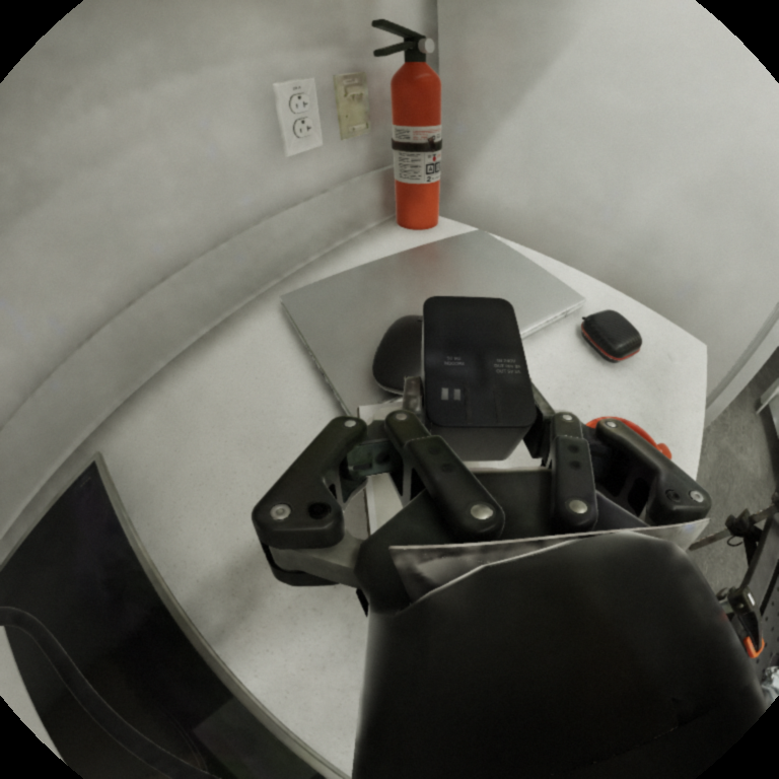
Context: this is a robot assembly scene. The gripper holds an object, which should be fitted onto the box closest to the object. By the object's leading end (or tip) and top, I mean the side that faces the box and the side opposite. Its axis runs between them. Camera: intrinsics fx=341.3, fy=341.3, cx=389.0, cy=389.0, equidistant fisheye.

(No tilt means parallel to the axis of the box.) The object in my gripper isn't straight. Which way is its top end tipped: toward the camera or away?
Toward the camera.

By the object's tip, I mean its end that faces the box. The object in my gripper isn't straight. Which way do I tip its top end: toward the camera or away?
Away from the camera.

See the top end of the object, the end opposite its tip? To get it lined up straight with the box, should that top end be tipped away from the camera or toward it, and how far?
Away from the camera, 5 degrees.

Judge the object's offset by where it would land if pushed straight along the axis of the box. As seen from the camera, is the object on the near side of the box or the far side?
far

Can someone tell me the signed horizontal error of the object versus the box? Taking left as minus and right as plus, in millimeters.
+5 mm

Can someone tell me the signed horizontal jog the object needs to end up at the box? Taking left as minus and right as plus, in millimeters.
-5 mm

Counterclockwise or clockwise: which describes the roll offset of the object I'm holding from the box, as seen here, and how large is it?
Clockwise, 10°.

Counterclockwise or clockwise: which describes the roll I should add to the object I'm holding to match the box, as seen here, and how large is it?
Counterclockwise, 10°.
